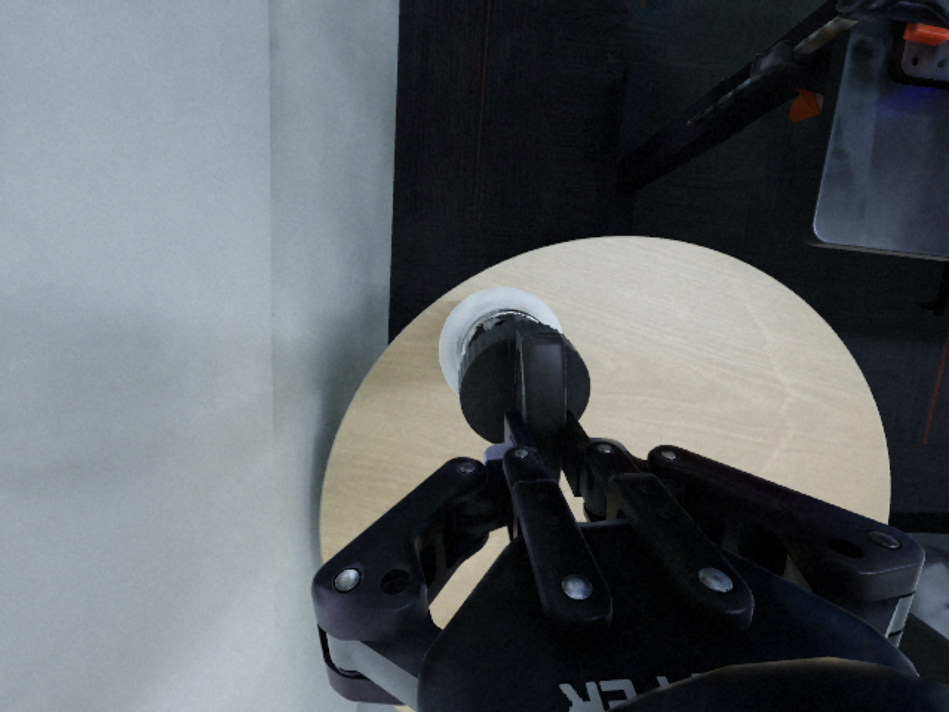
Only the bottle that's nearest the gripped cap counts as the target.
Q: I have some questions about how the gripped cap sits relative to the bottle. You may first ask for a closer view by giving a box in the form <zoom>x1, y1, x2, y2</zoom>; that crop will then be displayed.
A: <zoom>420, 250, 620, 450</zoom>
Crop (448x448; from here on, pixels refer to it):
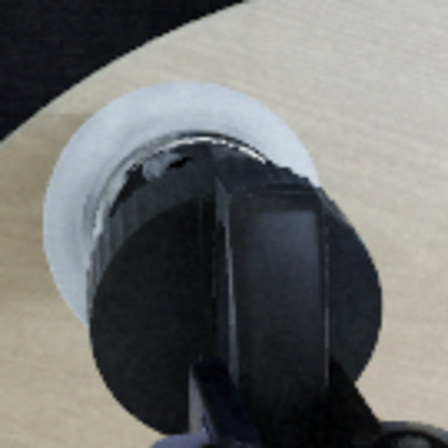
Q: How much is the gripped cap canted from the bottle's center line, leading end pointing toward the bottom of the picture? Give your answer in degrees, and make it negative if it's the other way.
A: -17
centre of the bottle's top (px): (201, 242)
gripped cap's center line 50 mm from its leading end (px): (263, 402)
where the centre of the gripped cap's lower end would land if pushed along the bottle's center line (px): (210, 271)
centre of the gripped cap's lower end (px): (222, 285)
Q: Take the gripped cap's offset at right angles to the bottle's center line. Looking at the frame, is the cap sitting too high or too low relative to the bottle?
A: Too low
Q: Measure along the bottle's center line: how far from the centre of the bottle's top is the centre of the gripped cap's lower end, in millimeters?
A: Can't tell exactly from nearly end-on: probably 14 to 38 mm. A look from the side would settle it.
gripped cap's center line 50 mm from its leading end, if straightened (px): (264, 332)
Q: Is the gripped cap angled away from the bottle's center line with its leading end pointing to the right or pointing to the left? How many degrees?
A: left, 1 deg
